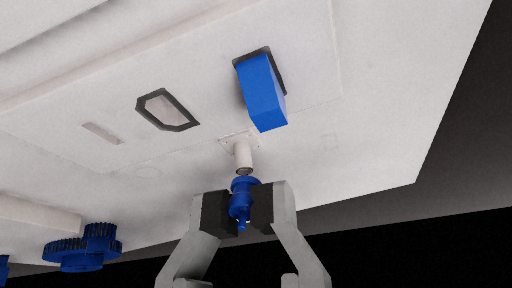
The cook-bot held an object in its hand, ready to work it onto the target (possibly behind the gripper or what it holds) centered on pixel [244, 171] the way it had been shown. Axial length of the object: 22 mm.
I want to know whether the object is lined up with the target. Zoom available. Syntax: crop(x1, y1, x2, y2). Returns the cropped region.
crop(200, 130, 310, 240)
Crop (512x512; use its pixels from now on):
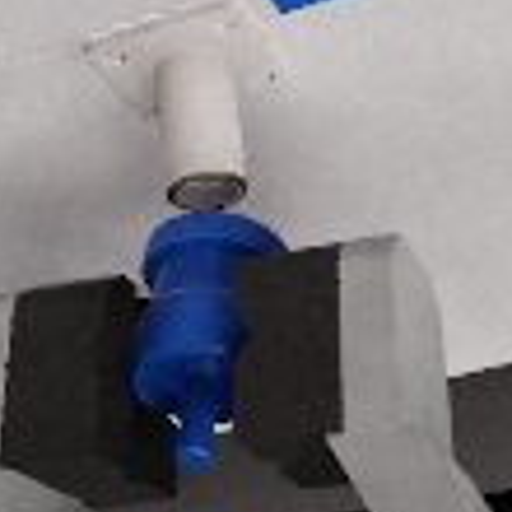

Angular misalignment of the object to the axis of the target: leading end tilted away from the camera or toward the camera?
away

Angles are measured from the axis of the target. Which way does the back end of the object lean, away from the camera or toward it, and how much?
Toward the camera, 14 degrees.

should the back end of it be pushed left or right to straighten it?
right

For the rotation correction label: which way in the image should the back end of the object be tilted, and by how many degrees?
Right, 12°
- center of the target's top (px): (208, 195)
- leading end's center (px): (218, 254)
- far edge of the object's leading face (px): (220, 296)
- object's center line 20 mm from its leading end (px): (194, 438)
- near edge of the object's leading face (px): (216, 207)
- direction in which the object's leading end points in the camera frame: [0.08, -0.71, 0.70]
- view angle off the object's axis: 54°
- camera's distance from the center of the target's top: 13.1 cm
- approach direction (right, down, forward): [-0.14, -0.85, 0.51]
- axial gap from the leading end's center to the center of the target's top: 0.7 cm
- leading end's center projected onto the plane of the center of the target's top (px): (211, 194)
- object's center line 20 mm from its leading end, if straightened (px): (244, 457)
